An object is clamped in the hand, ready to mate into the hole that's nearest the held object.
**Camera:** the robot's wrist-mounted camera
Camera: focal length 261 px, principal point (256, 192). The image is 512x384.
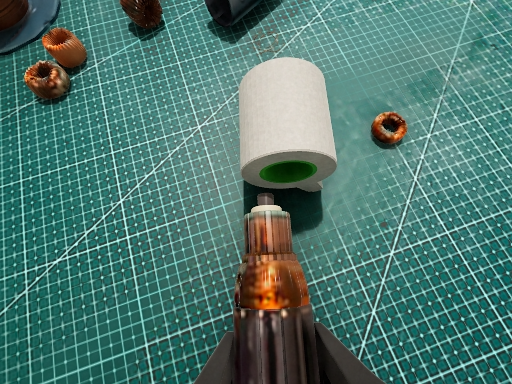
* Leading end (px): (265, 194)
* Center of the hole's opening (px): (288, 172)
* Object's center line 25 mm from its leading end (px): (268, 254)
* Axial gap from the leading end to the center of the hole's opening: 7.2 mm
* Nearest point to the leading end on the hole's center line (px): (289, 189)
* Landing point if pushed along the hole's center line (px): (264, 179)
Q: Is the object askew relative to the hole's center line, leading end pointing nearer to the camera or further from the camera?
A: Nearer
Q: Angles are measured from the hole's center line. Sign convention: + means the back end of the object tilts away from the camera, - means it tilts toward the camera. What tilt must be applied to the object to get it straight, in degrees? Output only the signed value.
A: -2
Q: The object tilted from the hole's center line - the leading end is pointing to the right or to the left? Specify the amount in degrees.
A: 0 degrees
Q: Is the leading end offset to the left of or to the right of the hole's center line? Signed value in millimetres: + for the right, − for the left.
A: -10.2
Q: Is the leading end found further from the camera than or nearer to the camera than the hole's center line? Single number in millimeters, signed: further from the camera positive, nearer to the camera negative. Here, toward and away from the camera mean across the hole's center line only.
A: 4.9
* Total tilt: 2 degrees
